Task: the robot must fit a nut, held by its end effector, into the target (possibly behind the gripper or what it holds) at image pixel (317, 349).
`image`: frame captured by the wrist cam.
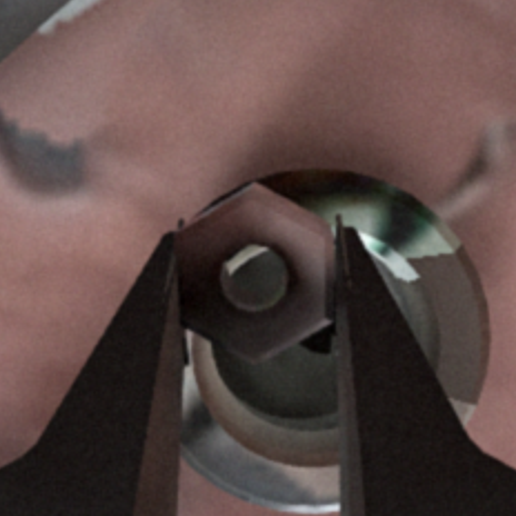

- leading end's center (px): [256, 261]
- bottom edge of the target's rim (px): [315, 465]
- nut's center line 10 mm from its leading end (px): [253, 280]
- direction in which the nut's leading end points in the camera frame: [0.06, 0.03, 1.00]
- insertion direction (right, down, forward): [0.07, 0.15, 0.99]
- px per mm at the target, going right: 9.7
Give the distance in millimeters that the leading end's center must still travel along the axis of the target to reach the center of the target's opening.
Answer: Unclear when looking along the axis: probably 0 to 7 mm. A side view would settle it.
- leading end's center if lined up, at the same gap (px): [318, 354]
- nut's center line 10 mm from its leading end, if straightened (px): [253, 266]
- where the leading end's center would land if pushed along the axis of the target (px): [257, 260]
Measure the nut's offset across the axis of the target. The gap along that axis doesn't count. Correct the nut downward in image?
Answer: Yes
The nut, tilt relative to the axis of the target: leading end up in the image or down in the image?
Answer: up
